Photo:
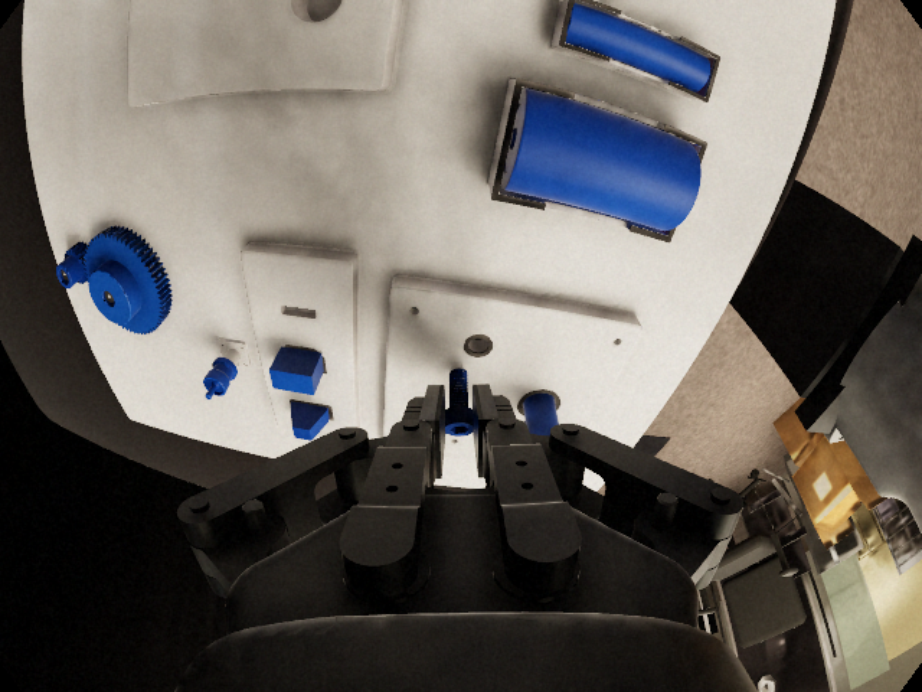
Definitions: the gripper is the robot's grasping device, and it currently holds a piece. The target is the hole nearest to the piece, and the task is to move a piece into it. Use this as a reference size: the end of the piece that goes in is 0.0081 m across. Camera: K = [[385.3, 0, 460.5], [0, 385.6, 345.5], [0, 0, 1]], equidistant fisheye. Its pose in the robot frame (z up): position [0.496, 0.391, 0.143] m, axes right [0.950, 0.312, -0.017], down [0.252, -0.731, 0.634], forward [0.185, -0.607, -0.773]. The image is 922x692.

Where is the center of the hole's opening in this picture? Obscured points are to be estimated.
[478, 346]
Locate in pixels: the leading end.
[458, 372]
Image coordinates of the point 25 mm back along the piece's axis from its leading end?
[459, 422]
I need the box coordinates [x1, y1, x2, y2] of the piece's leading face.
[449, 367, 467, 378]
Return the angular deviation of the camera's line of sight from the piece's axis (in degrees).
55°
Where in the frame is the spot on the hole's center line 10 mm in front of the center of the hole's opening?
[478, 361]
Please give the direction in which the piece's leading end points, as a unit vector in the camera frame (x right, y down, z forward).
[-0.02, -0.78, 0.63]
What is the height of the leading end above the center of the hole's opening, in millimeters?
3.3 mm
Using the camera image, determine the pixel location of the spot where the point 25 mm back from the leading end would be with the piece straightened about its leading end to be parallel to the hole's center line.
[456, 415]
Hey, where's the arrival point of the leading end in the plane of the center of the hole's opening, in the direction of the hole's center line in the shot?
[458, 367]
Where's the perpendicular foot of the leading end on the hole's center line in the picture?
[478, 351]
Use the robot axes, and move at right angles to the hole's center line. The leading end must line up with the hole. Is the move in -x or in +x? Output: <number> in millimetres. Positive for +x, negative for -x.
4.2
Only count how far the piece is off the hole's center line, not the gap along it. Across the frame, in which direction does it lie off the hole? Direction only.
left
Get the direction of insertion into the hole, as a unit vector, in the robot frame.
[0.00, 0.00, -1.00]
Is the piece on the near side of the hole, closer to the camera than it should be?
No
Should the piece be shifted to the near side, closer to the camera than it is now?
Yes
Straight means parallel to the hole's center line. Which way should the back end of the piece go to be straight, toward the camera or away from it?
Toward the camera, by 12°.
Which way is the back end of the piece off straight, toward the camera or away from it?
Away from the camera, by 12°.
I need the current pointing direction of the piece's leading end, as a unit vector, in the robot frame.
[-0.10, 0.18, -0.98]
